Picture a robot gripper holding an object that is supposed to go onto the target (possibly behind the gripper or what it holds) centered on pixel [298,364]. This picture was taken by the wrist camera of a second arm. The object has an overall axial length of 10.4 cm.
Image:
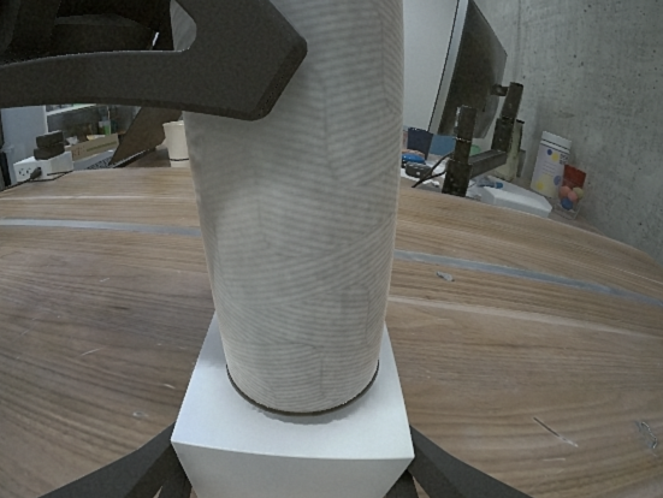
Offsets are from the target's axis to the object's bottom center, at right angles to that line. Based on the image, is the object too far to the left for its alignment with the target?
No

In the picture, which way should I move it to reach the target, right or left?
left

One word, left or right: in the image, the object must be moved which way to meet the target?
left

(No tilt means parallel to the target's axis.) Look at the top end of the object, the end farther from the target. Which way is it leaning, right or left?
Left

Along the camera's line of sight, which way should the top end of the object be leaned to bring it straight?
Toward the camera
